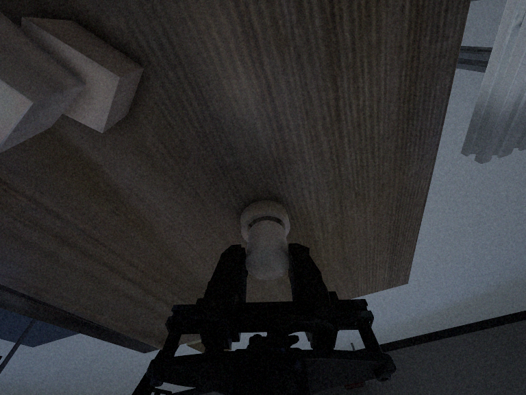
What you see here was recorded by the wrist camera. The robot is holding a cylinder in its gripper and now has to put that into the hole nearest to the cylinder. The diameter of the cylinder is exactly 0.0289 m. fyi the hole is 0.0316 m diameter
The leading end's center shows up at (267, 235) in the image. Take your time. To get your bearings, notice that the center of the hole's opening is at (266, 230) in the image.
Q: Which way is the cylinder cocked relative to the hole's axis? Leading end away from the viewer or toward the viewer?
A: Away
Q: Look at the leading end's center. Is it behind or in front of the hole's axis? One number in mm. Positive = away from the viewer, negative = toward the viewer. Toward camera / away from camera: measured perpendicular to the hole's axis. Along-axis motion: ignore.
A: -4.6
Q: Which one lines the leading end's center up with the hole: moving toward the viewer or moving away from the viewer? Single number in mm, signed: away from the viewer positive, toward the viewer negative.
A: 4.6
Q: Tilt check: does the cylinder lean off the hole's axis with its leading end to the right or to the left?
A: Right
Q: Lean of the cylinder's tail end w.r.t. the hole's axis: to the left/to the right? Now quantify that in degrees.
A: 5° left
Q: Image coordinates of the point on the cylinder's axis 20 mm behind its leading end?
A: (267, 253)
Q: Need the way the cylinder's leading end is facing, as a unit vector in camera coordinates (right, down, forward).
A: [0.01, -0.45, 0.89]
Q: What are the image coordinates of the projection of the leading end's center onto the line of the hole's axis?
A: (267, 239)
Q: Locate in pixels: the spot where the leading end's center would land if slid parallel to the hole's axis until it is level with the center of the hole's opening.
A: (265, 226)
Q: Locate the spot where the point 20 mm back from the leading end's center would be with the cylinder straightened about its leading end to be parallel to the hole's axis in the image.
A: (270, 257)
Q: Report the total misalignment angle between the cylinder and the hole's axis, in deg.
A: 14
